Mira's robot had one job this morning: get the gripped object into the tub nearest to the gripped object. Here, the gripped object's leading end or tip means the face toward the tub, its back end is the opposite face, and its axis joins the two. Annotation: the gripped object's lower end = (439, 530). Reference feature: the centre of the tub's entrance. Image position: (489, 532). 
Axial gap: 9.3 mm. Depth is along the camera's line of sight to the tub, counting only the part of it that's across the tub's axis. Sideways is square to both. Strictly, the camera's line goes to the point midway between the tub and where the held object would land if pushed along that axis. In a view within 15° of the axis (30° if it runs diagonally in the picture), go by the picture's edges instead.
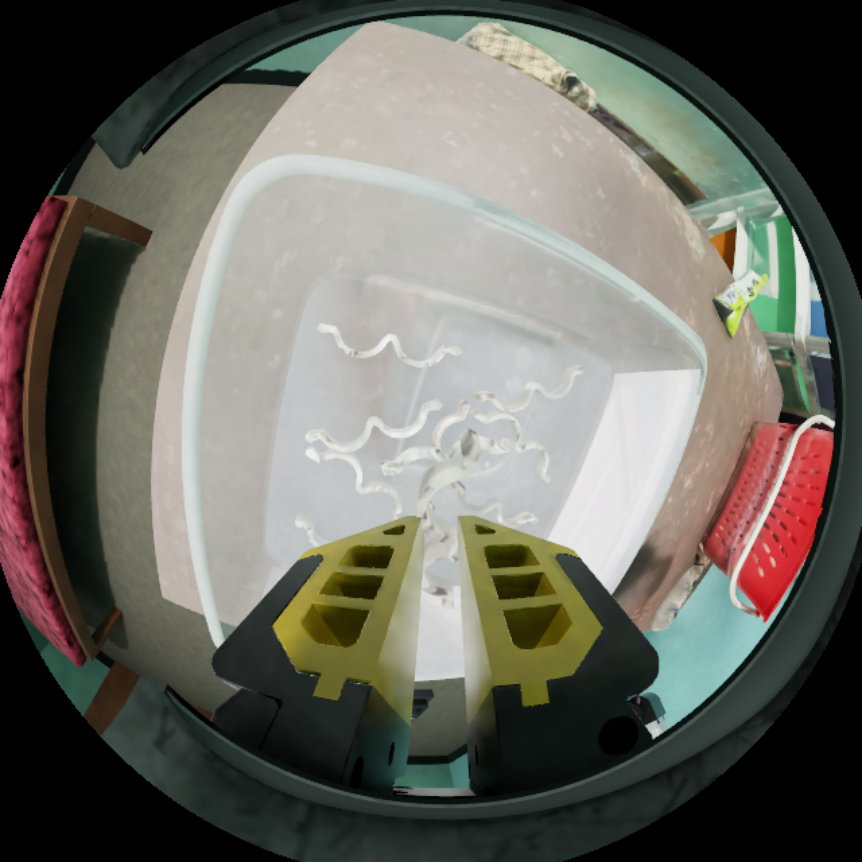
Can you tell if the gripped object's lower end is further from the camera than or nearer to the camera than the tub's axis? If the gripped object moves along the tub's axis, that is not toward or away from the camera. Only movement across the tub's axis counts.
nearer
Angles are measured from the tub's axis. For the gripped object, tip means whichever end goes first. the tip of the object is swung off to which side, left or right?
right
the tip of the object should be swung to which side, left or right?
left
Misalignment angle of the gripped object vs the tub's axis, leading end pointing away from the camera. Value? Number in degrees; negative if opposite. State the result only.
-3
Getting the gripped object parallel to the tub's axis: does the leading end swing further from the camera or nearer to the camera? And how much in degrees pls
3° further
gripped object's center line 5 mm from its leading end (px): (439, 541)
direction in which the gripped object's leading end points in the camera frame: [0.01, -0.45, 0.89]
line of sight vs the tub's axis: 43°
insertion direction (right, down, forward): [-0.21, -0.29, 0.93]
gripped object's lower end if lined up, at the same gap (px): (498, 545)
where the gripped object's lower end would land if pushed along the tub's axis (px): (433, 516)
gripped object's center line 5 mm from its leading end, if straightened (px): (443, 539)
